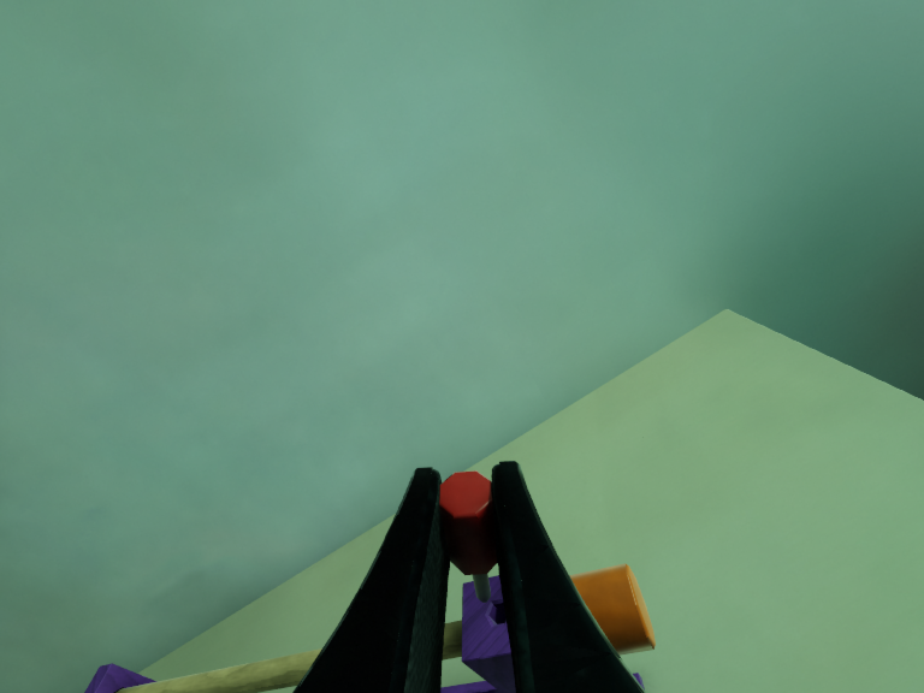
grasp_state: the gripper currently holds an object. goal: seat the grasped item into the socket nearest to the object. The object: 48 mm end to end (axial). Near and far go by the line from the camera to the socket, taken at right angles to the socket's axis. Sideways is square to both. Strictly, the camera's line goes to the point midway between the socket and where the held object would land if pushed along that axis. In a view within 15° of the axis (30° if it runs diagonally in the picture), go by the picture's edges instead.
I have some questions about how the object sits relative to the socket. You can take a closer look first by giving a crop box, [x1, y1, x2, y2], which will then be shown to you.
[420, 520, 550, 650]
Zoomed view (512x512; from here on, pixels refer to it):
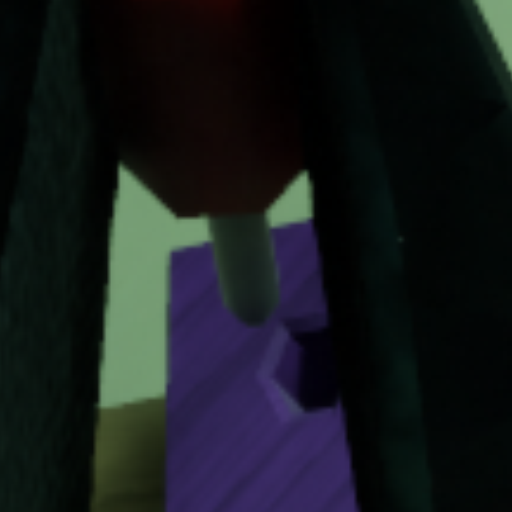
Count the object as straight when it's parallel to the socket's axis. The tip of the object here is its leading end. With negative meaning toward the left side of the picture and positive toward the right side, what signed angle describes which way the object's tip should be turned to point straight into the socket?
+16°
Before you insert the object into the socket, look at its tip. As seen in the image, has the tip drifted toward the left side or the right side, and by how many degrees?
The left side, 16 degrees
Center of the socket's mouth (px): [306, 365]
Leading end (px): [255, 313]
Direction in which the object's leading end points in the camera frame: [0.12, 0.83, 0.55]
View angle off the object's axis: 27°
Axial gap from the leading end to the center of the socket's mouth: 9.5 mm
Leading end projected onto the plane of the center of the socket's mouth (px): [308, 366]
